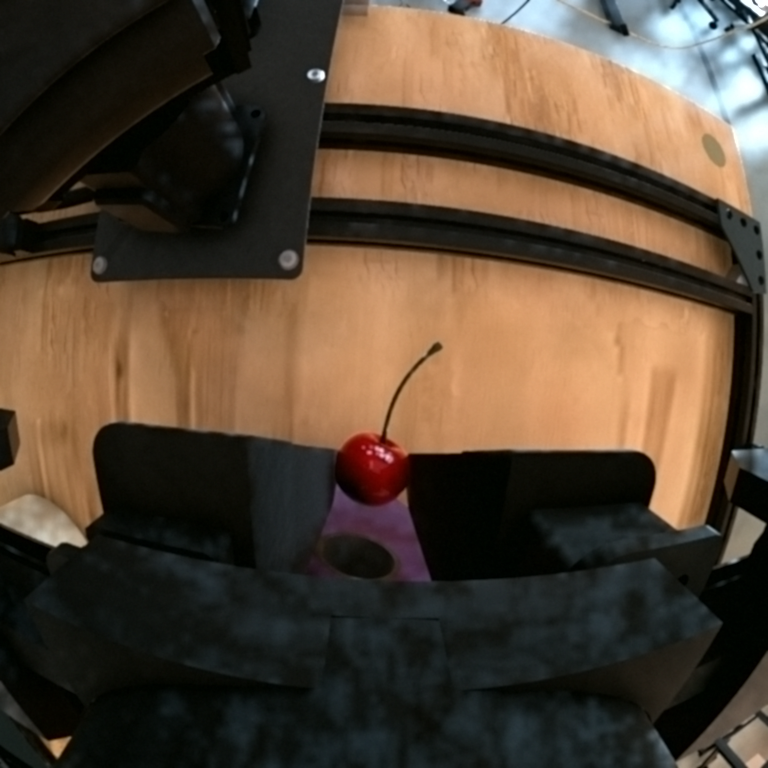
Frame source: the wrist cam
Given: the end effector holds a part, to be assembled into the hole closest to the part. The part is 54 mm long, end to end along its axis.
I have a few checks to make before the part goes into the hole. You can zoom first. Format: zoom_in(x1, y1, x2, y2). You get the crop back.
zoom_in(160, 220, 580, 640)
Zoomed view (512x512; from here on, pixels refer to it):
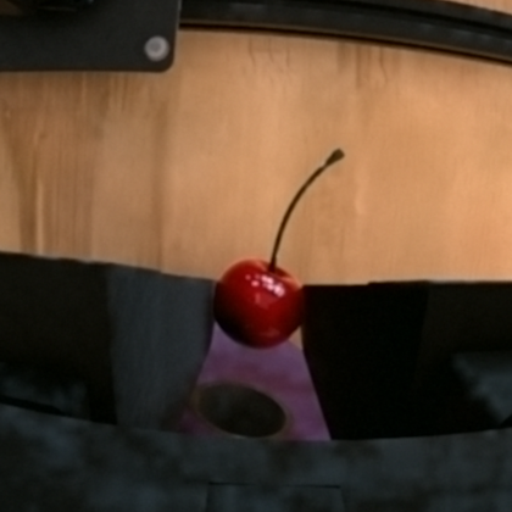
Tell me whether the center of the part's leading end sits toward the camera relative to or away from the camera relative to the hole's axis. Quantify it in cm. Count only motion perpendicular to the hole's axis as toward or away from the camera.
0.36 cm away
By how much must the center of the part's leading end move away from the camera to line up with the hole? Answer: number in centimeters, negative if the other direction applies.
-0.36
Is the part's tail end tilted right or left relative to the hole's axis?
Right
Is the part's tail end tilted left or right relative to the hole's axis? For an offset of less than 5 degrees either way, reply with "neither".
Right
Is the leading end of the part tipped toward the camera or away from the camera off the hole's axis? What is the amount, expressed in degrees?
1 degree away
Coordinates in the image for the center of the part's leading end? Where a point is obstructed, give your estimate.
[242, 338]
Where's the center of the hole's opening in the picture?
[241, 408]
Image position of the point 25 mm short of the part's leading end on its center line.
[282, 252]
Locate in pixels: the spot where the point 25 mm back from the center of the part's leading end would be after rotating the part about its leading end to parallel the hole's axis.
[263, 246]
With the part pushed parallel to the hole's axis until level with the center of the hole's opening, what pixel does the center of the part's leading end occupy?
[228, 399]
